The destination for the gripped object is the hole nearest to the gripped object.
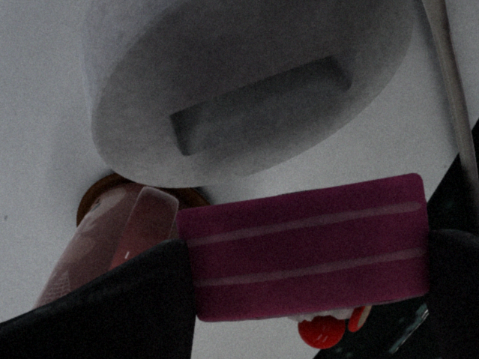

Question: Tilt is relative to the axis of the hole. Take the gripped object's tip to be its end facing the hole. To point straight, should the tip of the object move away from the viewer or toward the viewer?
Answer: away
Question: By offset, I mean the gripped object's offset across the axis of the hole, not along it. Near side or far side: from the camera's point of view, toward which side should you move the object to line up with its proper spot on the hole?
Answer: Far side
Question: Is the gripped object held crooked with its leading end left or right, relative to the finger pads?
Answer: Left
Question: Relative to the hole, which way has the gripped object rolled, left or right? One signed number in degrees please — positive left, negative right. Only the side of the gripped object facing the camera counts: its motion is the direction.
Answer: 10
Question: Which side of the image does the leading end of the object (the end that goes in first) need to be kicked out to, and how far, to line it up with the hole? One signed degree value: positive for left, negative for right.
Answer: 18°
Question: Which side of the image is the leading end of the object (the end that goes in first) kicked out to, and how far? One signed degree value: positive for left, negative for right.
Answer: -18°
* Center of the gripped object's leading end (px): (302, 191)
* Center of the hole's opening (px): (266, 103)
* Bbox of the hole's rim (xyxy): [158, 42, 360, 158]
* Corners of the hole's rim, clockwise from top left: (158, 119), (360, 42), (349, 91), (184, 158)
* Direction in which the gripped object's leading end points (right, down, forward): [-0.14, -0.98, 0.15]
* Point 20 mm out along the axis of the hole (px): (290, 150)
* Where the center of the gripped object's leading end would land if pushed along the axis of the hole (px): (254, 94)
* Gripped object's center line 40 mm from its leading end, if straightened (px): (364, 317)
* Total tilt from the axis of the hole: 22 deg
